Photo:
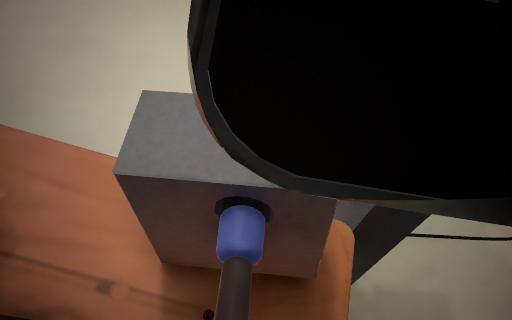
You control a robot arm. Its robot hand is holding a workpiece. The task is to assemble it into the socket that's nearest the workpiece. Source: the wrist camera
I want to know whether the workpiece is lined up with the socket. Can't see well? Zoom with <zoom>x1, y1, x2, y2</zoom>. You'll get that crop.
<zoom>150, 160, 310, 320</zoom>
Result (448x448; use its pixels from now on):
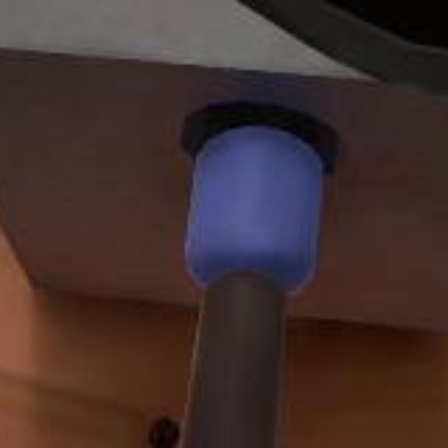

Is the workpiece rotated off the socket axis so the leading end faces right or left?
left

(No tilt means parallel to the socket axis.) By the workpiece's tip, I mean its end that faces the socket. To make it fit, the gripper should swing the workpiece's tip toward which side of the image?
Right
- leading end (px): [262, 150]
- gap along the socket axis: 0.3 mm
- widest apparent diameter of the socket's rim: 170 px
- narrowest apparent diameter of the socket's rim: 80 px
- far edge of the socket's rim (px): [256, 183]
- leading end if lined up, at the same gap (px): [261, 148]
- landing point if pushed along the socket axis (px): [262, 147]
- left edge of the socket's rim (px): [176, 132]
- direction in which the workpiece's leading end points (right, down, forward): [0.08, -0.77, 0.64]
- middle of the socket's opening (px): [261, 145]

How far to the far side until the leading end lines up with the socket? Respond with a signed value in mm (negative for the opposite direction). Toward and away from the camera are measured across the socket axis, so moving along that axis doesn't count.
-0.5
